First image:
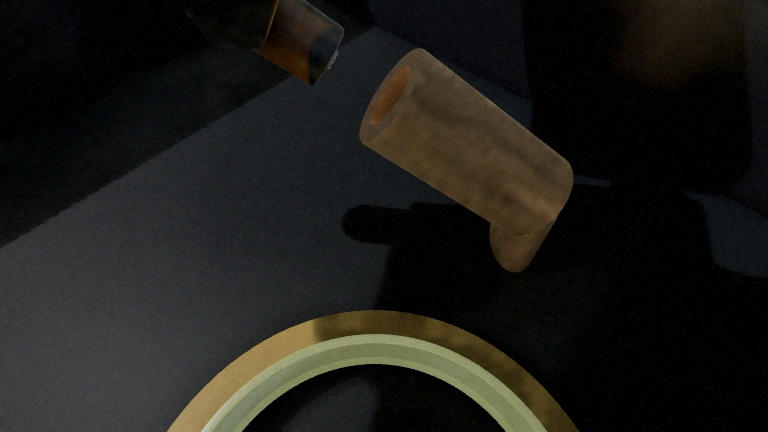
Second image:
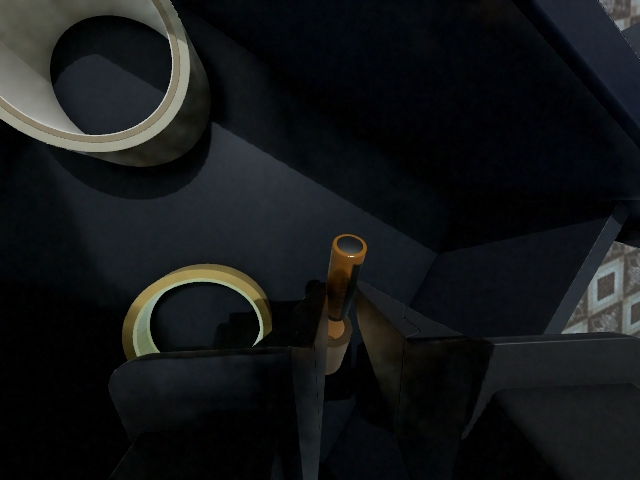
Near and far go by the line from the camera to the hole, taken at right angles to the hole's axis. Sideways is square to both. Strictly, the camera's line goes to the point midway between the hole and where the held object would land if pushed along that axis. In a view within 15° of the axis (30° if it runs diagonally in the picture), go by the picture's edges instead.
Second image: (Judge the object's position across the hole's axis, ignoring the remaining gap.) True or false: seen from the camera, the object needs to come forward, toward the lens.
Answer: True
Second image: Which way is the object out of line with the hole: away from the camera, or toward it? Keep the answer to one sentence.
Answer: It is out of line away from the camera.
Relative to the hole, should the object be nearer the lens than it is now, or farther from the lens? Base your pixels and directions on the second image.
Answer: Nearer
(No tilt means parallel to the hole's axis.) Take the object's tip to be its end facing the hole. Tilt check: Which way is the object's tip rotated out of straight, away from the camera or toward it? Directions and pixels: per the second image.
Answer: The tip is rotated 2° toward the camera.
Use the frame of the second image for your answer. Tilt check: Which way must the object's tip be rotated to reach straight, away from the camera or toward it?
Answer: The tip must be rotated 2° away from the camera.
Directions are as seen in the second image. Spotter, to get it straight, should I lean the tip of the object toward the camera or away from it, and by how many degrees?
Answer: Away from the camera, 2°
